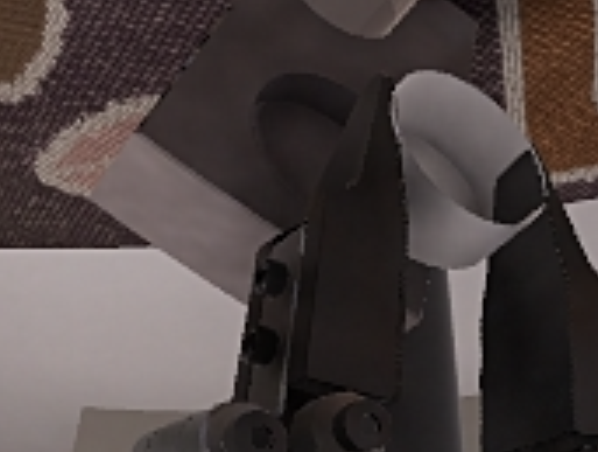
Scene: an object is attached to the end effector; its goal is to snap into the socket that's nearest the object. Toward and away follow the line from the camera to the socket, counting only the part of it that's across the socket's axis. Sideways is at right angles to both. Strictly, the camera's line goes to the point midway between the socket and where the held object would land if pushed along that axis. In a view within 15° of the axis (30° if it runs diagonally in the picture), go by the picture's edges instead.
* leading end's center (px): (418, 195)
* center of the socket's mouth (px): (337, 146)
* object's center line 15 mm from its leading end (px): (471, 146)
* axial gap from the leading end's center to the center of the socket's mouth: 7.0 mm
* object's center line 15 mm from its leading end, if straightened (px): (471, 146)
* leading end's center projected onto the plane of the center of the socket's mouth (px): (395, 215)

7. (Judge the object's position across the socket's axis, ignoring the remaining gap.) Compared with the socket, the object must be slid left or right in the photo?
Left
